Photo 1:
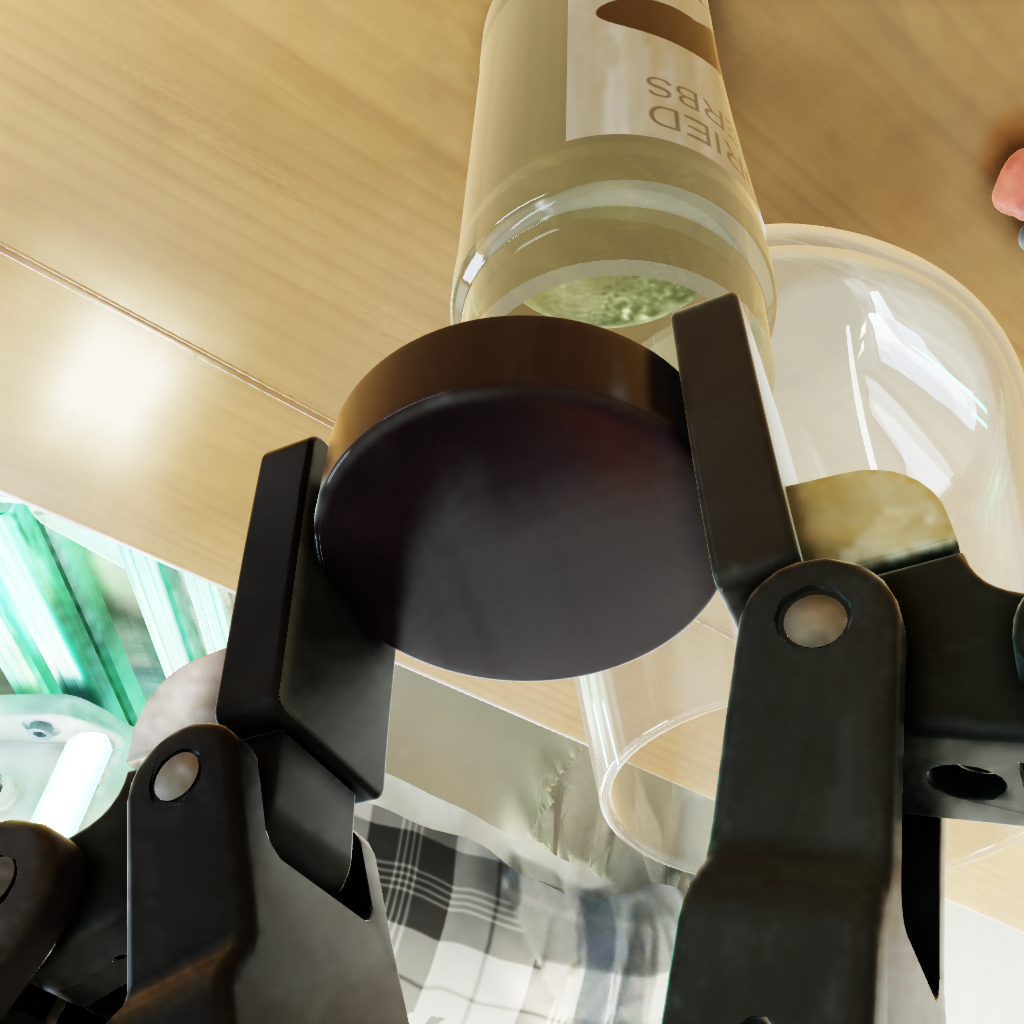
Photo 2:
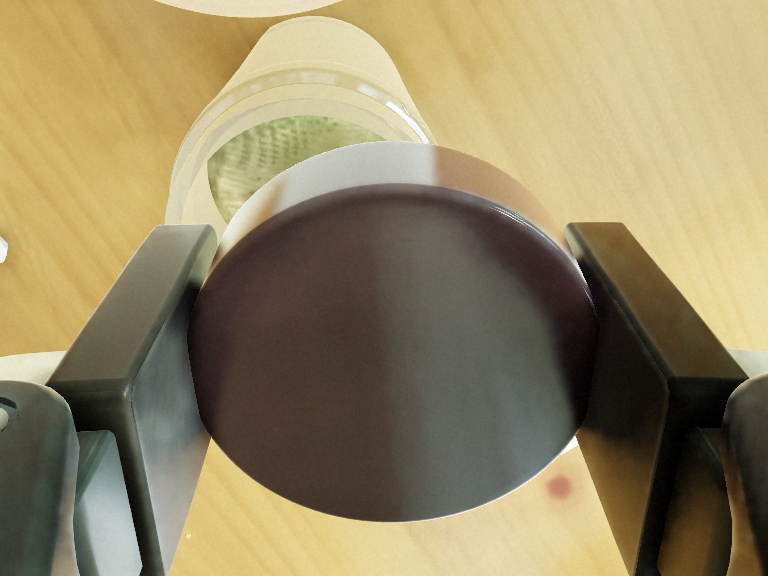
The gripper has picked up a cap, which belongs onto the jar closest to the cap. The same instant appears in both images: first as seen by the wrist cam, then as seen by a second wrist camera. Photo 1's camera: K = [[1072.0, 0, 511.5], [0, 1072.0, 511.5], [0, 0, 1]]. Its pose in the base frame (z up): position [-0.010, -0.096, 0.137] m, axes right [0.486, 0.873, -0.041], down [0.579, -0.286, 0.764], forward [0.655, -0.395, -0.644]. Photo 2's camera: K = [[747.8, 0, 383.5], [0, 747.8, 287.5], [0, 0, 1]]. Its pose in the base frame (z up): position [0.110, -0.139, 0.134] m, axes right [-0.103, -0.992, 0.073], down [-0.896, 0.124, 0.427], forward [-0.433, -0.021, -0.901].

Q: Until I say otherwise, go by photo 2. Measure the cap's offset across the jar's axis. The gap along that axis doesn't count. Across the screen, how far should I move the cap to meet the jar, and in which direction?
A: 9 mm to the left

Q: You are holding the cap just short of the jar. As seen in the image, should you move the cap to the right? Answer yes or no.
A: No

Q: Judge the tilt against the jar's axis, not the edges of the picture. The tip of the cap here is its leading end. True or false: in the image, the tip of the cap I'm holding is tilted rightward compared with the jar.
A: True

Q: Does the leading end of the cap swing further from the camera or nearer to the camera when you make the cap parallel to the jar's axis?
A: Further

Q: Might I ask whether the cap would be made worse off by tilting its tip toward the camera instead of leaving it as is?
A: Yes

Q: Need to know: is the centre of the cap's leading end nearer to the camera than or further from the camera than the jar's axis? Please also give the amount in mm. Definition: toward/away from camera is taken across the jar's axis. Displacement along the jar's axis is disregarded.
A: Further, 4 mm

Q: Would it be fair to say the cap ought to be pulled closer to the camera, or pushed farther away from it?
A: pulled
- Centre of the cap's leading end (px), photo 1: (524, 479)
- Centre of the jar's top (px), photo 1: (613, 390)
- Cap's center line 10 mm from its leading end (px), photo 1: (523, 542)
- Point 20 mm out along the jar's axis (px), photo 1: (617, 516)
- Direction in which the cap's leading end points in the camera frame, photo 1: [0.02, -0.69, 0.73]
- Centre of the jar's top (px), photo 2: (311, 243)
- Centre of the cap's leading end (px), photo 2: (392, 317)
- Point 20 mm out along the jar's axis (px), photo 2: (308, 311)
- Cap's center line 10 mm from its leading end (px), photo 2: (394, 368)
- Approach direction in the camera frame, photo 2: [-0.07, -0.43, 0.90]
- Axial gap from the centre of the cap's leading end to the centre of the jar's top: 15 mm
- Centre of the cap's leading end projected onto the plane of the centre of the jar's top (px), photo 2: (383, 267)
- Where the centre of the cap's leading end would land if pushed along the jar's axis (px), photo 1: (528, 389)

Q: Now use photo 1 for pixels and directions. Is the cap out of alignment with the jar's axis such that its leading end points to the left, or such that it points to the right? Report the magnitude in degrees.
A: Left, 1°
